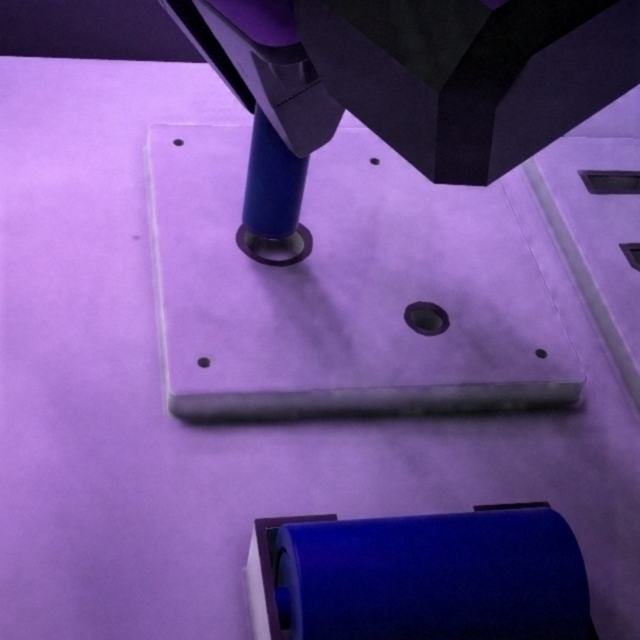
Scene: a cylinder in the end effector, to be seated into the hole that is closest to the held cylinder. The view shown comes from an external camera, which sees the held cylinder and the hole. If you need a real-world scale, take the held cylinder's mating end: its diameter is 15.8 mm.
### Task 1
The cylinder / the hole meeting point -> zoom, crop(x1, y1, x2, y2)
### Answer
crop(120, 120, 340, 340)
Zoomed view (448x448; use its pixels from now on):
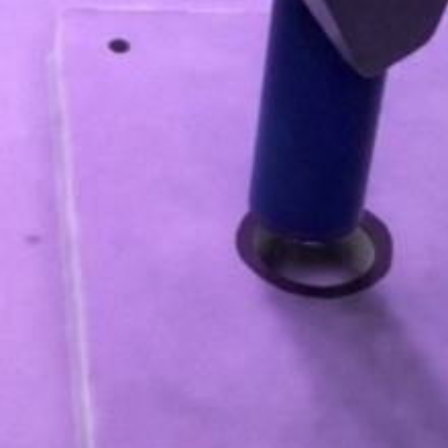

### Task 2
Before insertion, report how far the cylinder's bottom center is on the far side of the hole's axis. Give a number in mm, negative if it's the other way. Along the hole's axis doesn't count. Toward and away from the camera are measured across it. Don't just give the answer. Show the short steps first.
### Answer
Bottom at (304, 207), hole at (314, 244)
Gap along the axis ≈ 7.7 mm
Pushed straight in, it lands at (298, 249)
Its miss has a component of 7.9 px nearer to the camera
Scale that way ≈ 4.75 px/mm
Offset = 7.9 / 4.75 = 1.7 mm
=> -1.7
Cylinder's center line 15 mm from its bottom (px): (318, 120)
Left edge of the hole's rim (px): (253, 234)
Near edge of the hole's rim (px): (308, 285)
